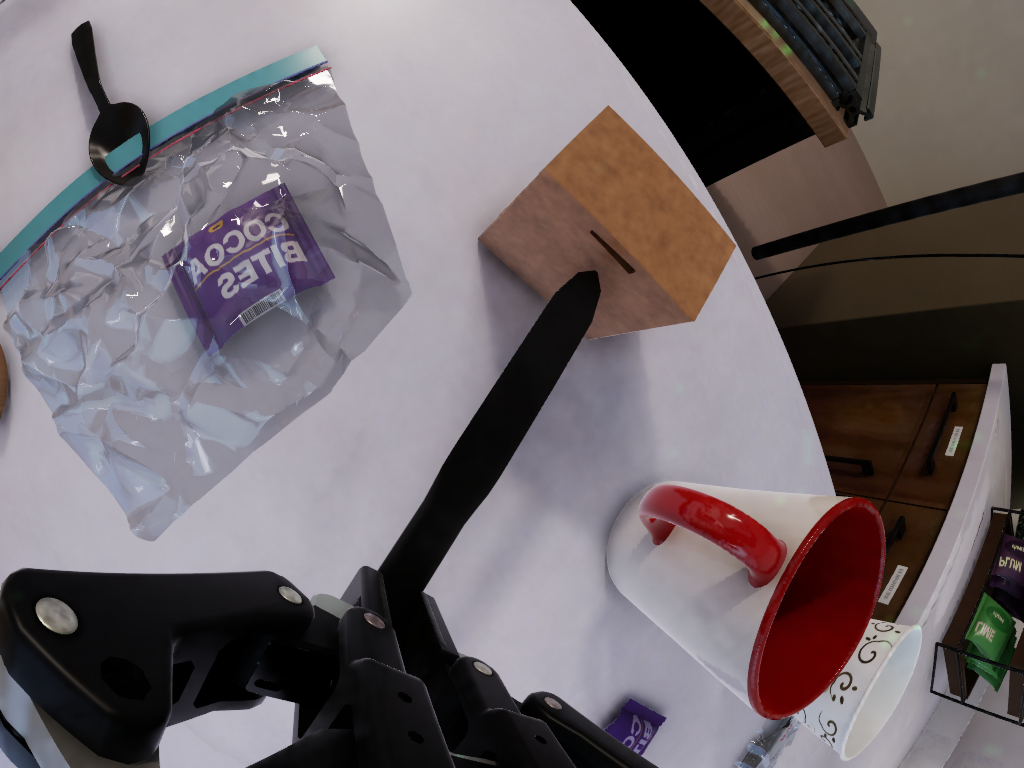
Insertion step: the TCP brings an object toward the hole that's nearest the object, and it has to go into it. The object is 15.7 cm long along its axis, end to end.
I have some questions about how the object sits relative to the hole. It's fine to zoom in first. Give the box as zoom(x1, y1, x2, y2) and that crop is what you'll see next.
zoom(440, 210, 690, 460)
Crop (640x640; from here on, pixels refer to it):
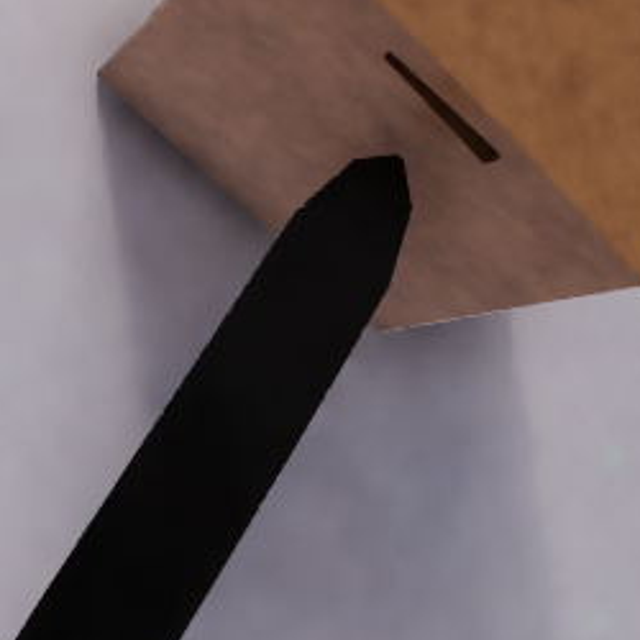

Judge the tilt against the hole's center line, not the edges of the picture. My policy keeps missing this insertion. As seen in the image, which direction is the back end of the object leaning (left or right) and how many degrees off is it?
Right, 4 degrees

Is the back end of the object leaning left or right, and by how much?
Right, 4°

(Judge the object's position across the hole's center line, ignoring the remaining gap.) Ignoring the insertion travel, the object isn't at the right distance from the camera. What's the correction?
Bring it closer to the camera.

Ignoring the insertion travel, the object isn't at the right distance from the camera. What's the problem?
It's too far from the camera.
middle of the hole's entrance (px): (438, 109)
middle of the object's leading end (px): (400, 156)
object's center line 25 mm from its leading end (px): (305, 306)
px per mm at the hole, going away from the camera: 4.3
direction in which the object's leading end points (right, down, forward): [0.53, -0.82, 0.20]
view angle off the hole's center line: 57°
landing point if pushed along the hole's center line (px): (412, 140)
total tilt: 4°
